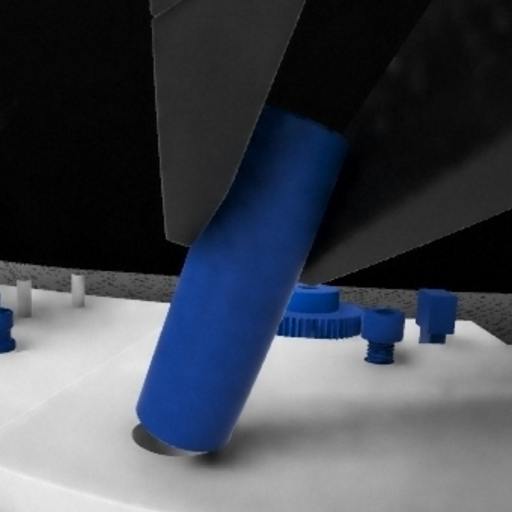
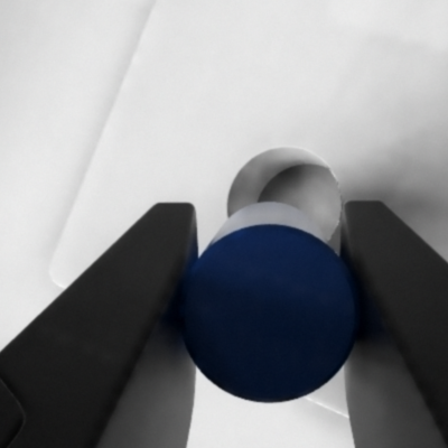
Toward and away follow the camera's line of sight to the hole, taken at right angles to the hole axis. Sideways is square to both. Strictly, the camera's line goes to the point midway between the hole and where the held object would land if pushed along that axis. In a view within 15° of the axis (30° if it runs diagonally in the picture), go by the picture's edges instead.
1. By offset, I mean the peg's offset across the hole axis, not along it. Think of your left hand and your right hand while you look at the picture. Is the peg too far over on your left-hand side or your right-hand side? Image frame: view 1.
It's too far over on the right-hand side.
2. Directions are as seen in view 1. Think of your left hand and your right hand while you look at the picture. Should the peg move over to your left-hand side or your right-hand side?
It should move over to the left-hand side.
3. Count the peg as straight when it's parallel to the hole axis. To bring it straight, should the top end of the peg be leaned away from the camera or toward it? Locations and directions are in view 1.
Lean it 9 degrees away from the camera.
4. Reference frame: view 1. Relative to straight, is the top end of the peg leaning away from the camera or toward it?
It leans 9 degrees toward the camera.
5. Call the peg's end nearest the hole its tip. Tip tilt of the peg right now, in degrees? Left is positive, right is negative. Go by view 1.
+17°
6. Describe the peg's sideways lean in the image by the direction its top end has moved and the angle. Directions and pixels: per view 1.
Right, 17°
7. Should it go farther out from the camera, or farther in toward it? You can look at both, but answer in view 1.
Farther out from the camera, 8.4 mm.
